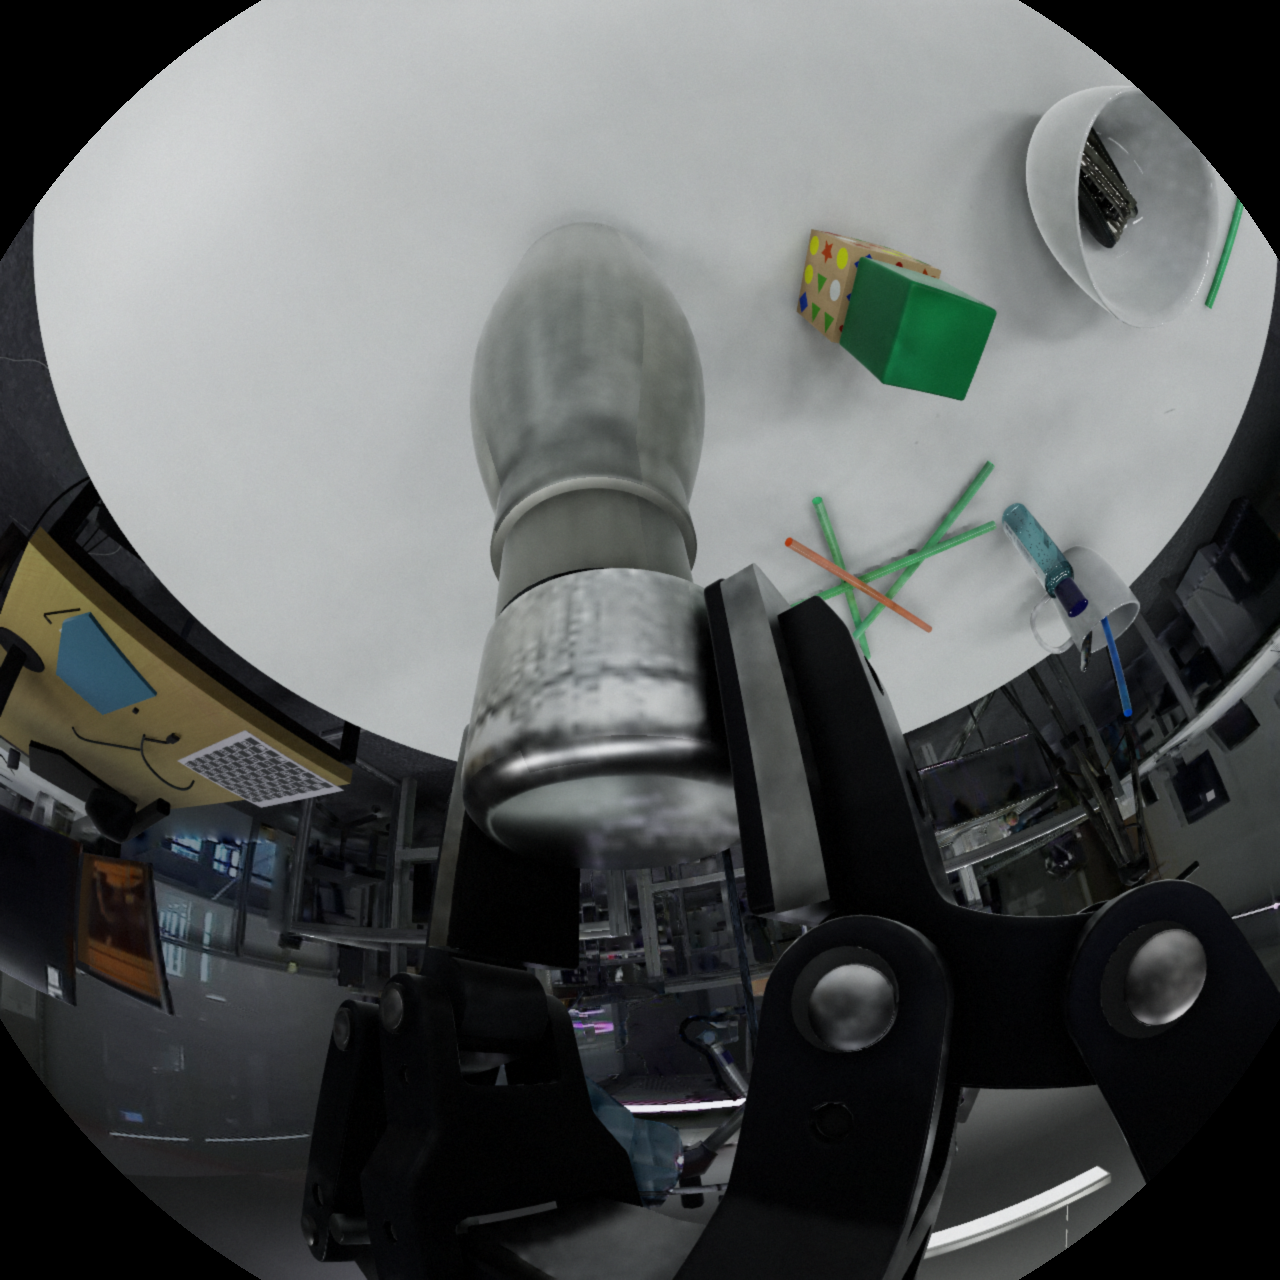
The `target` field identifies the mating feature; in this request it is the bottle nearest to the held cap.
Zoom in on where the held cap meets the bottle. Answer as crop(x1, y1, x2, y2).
crop(420, 510, 850, 940)
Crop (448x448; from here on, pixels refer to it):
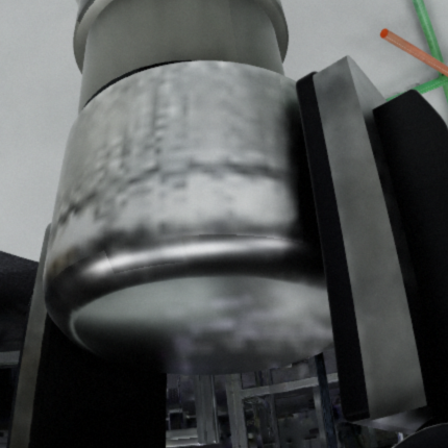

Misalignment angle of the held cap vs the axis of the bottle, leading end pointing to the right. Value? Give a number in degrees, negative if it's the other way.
3

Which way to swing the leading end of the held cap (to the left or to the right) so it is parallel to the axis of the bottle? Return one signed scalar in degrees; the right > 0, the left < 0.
-3

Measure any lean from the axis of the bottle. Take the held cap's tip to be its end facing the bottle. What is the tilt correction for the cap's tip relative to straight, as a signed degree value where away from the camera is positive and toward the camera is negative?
-4°

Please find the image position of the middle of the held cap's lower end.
x=205, y=160

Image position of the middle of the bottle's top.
x=186, y=139

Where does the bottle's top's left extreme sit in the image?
x=77, y=147

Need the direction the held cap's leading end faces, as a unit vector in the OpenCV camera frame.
[-0.04, -0.74, 0.67]

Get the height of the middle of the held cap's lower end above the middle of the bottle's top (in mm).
3.7

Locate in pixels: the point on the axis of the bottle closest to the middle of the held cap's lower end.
x=187, y=160

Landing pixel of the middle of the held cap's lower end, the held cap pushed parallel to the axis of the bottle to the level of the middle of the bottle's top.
x=203, y=139
